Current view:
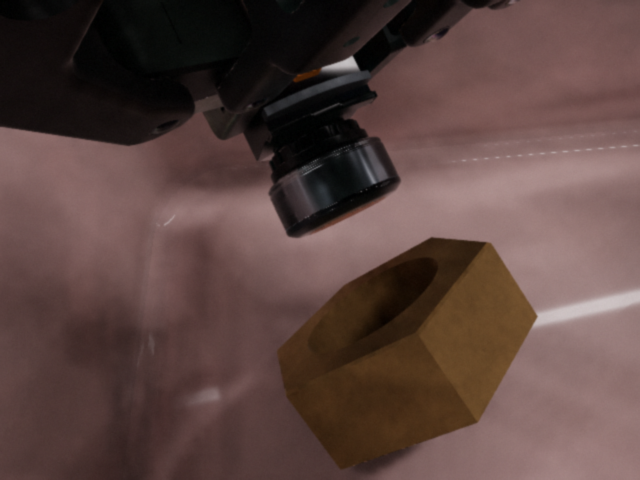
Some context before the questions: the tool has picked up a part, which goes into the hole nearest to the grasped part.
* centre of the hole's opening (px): x=370, y=302
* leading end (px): x=347, y=216
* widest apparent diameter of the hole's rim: 155 px
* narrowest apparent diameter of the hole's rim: 46 px
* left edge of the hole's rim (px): x=307, y=344
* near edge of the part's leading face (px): x=349, y=212
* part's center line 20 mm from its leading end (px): x=316, y=151
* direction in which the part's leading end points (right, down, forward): [0.44, 0.90, -0.02]
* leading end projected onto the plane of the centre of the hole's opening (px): x=387, y=274
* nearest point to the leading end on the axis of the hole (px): x=326, y=238
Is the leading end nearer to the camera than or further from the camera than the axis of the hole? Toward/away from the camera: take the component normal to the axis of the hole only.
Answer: further
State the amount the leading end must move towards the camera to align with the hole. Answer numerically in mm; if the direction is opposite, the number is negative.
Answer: 12.6
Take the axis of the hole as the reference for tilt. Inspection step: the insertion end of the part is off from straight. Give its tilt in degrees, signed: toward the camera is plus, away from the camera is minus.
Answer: 8°
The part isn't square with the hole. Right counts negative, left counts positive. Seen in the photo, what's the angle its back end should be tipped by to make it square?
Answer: 8°
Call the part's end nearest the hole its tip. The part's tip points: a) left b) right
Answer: a
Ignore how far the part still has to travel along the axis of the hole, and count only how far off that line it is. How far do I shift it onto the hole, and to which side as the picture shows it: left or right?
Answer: 7.9 mm to the left
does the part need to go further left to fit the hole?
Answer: yes
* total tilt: 12°
